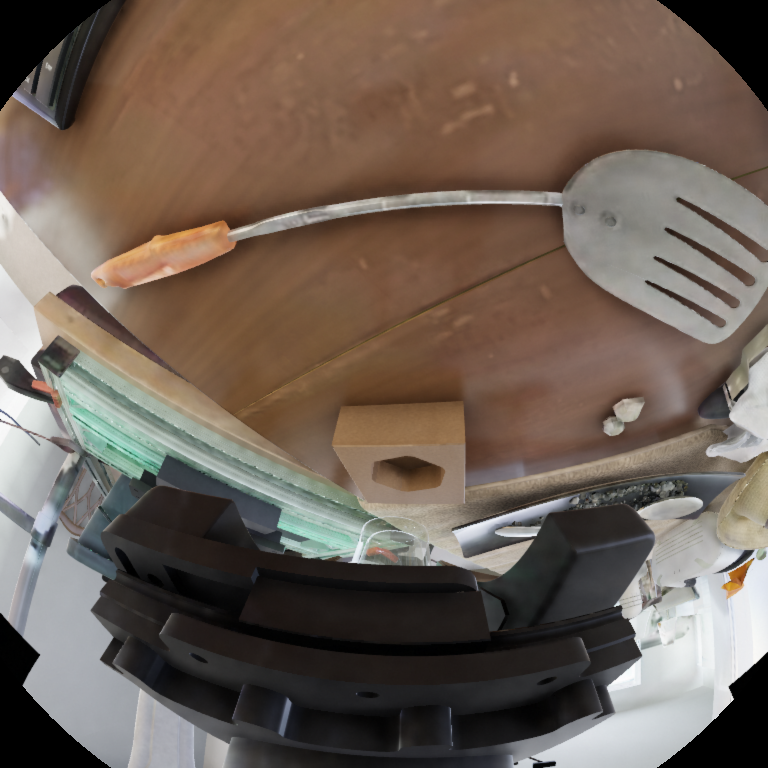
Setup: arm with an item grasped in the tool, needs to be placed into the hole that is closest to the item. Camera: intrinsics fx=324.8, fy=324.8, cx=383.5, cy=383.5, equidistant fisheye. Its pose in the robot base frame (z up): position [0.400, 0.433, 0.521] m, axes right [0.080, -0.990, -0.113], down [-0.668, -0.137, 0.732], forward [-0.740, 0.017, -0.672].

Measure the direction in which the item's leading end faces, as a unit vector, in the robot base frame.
[-0.18, -0.01, -0.98]

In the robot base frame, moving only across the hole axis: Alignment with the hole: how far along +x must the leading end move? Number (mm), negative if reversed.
4.7

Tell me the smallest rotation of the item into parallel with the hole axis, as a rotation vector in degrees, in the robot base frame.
[1, -10, 0]

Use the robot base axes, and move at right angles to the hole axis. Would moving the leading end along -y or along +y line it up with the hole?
-y

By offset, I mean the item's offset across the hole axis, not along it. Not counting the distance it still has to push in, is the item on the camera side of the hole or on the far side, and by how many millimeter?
On the far side, 4.4 mm.

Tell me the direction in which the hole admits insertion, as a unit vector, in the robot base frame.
[0.00, 0.00, -1.00]

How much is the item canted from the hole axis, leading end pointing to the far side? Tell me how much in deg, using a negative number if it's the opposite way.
10

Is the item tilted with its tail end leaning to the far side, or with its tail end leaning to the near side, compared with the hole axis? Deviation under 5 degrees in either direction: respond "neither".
near side

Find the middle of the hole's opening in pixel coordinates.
(407, 475)

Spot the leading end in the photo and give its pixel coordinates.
(395, 530)

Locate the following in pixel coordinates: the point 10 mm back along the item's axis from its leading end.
(393, 547)

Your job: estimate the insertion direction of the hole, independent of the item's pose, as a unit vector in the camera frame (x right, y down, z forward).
[0.11, -0.73, 0.67]

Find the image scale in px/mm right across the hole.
1.7

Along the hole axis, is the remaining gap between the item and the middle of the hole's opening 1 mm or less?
no

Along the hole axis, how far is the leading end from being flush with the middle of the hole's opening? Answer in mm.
32.8 mm

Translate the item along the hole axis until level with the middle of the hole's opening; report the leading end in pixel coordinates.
(400, 478)
